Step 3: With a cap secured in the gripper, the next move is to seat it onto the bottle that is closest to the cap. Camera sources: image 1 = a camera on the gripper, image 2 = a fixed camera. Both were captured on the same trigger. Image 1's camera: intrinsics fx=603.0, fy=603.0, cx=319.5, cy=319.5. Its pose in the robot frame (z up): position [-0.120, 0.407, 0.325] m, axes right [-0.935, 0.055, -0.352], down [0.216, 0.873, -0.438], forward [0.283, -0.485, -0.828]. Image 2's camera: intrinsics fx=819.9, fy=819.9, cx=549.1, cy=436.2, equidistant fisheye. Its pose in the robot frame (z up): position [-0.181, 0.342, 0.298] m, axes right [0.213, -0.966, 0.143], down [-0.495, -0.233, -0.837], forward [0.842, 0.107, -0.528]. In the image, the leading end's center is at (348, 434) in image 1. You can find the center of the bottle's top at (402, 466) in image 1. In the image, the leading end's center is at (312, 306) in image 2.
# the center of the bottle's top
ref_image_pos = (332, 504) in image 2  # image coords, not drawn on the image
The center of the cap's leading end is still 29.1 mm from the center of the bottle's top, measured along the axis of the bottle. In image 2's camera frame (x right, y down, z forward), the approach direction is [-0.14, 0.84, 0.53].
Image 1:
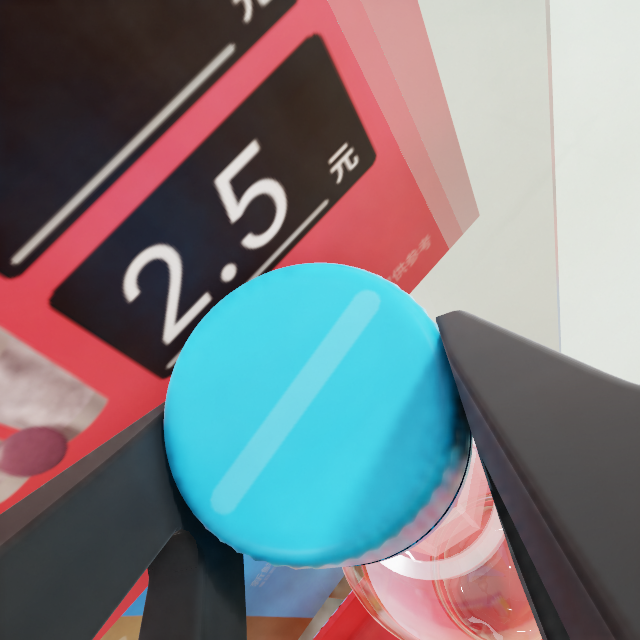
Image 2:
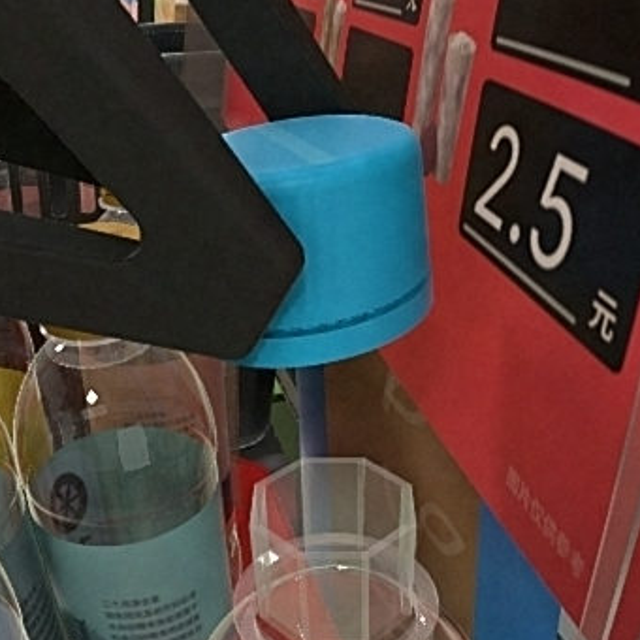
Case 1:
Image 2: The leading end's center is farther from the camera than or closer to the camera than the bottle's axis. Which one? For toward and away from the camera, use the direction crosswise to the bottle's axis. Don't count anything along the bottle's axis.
farther
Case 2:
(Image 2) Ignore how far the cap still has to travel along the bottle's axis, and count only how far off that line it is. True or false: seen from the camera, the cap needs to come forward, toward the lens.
True
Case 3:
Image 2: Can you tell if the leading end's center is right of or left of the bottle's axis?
left
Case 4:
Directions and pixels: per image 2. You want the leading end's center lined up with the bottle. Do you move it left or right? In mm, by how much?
3 mm right
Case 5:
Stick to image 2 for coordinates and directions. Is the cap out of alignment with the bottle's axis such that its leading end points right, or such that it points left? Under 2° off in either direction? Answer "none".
right
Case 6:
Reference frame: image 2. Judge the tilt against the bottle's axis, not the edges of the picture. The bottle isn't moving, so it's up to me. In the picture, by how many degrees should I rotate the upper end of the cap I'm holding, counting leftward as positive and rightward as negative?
-8.7°
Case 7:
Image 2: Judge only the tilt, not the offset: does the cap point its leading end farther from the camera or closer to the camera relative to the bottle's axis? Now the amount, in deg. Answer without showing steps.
0.6° farther
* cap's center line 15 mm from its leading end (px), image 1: (313, 410)
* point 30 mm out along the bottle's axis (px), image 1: (344, 409)
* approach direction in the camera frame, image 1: [0.35, 0.44, 0.83]
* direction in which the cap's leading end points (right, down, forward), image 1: [0.27, 0.33, 0.90]
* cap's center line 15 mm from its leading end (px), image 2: (295, 188)
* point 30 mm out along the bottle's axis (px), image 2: (334, 303)
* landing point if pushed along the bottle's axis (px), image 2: (313, 498)
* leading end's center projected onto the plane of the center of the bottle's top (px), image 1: (404, 485)
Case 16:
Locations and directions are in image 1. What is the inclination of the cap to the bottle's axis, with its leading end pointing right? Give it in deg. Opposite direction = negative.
-4.8
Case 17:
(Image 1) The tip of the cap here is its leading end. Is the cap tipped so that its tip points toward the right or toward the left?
Its tip points toward the left.
